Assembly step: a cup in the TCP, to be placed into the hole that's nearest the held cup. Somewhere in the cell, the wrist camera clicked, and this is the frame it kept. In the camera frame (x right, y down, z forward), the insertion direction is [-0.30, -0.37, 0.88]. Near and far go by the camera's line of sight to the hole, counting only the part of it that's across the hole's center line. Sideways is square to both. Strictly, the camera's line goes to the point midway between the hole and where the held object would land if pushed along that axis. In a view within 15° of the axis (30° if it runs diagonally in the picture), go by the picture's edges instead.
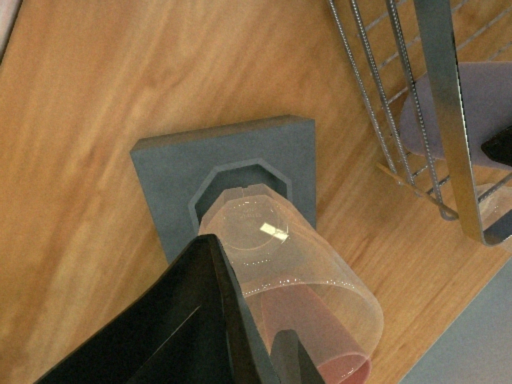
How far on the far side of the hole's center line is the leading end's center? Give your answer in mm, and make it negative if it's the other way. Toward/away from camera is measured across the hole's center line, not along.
4.7
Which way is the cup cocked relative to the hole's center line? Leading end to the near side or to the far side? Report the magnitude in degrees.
1° to the near side
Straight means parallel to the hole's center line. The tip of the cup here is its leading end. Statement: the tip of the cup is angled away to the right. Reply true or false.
true
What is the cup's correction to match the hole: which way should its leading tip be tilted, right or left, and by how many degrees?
Left, 9 degrees
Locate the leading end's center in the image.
(249, 224)
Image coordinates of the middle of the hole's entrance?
(245, 211)
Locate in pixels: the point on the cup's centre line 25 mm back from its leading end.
(254, 247)
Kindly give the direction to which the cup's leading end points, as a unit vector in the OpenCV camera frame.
[-0.17, -0.45, 0.88]
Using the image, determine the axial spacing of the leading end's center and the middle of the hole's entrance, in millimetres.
10.8
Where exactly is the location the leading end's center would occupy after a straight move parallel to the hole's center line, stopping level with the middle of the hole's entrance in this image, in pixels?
(245, 217)
